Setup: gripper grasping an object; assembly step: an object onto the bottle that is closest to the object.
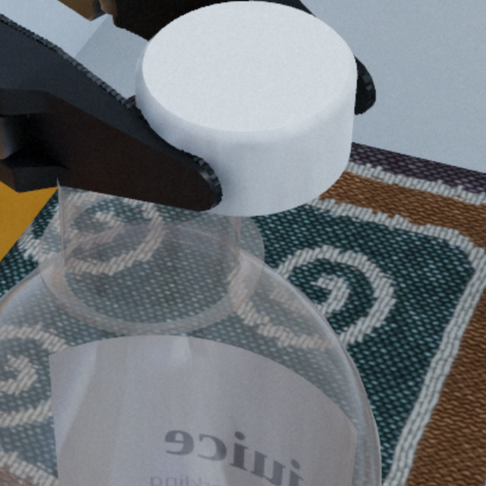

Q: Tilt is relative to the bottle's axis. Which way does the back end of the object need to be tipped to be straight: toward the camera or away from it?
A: The back end needs to be tipped away from the camera.
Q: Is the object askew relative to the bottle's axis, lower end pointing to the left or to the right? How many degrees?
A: 1° right
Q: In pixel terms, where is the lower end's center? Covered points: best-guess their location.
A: (243, 142)
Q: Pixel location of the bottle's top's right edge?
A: (264, 246)
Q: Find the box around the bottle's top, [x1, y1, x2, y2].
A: [37, 176, 262, 324]
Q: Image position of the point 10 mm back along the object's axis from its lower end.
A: (244, 92)
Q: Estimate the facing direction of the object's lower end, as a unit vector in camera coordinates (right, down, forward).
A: [0.10, 0.67, 0.74]
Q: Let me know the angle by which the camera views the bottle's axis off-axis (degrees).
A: 49
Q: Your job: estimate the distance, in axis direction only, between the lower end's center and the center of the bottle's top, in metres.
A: 0.020
